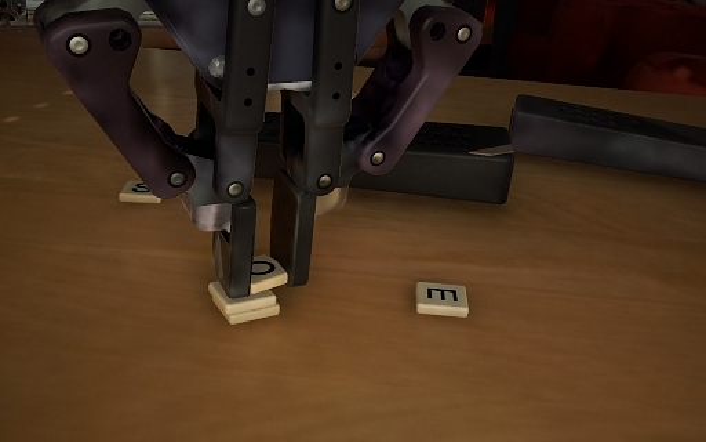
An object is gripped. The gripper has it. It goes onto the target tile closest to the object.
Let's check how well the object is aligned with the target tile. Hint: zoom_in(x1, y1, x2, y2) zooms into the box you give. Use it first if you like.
zoom_in(170, 190, 330, 350)
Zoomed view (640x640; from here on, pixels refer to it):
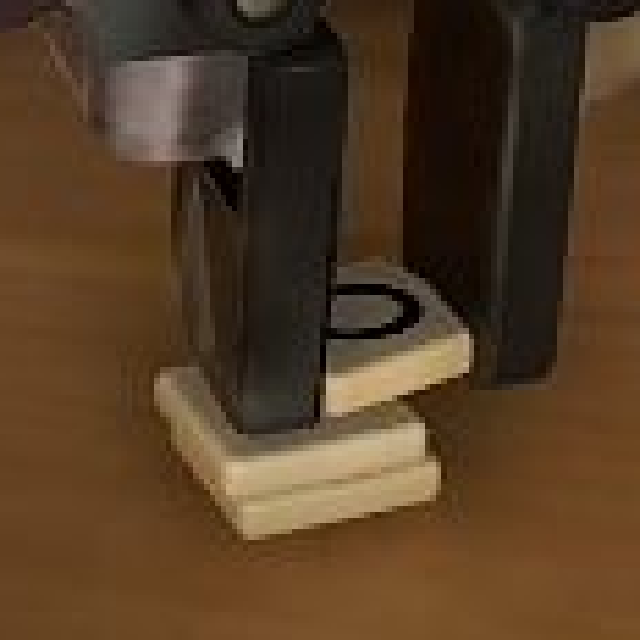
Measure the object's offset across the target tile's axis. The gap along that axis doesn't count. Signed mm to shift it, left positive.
5.7 mm
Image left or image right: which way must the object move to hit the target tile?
Image left
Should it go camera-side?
Yes.
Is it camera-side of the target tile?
No.
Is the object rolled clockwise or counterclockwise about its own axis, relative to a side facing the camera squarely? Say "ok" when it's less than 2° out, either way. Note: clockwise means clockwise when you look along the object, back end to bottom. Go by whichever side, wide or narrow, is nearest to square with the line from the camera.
Counterclockwise
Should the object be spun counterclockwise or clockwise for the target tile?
Clockwise
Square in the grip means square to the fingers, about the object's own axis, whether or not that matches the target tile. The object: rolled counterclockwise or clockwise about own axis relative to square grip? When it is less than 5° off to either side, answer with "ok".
Counterclockwise
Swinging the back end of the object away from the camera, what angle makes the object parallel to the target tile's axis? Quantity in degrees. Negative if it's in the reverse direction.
-1.2
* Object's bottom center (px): (357, 353)
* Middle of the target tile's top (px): (290, 394)
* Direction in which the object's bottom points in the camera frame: [-0.06, 0.92, 0.38]
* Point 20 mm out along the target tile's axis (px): (294, 185)
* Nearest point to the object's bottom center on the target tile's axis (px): (291, 375)
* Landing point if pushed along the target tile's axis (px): (356, 373)
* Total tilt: 1.5°
